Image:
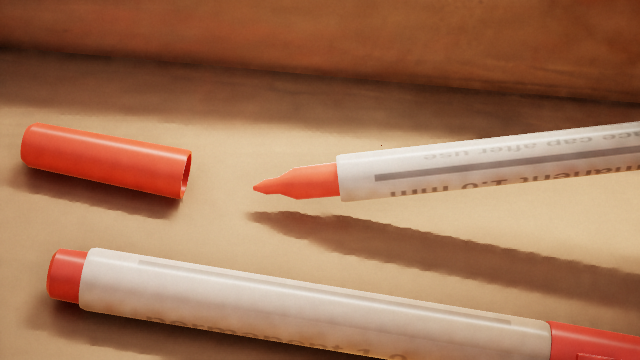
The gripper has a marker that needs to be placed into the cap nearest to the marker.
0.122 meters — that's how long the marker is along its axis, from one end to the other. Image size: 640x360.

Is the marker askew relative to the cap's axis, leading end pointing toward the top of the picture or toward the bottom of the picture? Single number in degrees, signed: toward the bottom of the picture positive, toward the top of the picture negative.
17
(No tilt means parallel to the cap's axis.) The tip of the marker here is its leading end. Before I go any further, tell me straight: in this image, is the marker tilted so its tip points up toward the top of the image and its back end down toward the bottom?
No
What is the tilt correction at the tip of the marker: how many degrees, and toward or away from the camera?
2° toward the camera
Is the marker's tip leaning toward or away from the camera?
It's leaning away from the camera.
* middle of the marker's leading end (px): [253, 188]
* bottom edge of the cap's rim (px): [181, 195]
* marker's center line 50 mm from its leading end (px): [467, 164]
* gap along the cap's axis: 16.0 mm
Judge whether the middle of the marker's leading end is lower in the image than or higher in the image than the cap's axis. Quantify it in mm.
lower, 0.1 mm
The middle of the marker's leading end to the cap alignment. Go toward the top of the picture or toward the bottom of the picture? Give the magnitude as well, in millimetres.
up, 0.1 mm
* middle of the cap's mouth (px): [186, 174]
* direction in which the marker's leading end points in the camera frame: [-0.99, 0.11, 0.05]
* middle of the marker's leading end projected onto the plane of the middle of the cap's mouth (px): [186, 175]
